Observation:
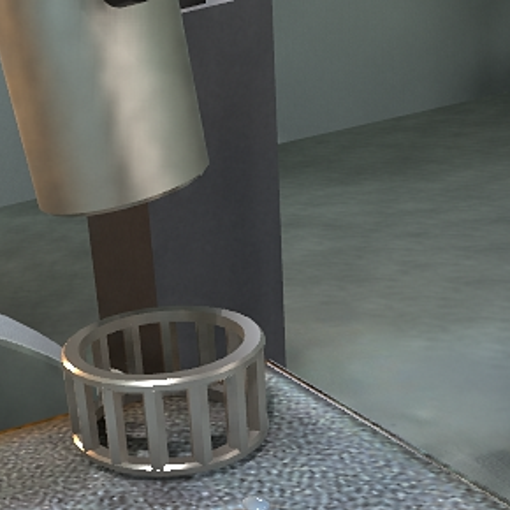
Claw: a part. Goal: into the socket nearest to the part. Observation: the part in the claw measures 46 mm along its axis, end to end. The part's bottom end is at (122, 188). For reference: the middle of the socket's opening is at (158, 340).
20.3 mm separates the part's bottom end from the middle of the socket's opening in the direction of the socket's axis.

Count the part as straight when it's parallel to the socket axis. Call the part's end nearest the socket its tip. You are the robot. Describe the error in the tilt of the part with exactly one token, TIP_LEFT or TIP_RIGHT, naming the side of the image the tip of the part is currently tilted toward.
TIP_RIGHT

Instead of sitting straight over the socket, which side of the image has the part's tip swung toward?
Right
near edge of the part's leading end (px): (123, 210)
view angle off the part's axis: 76.2 deg
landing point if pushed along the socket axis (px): (139, 345)
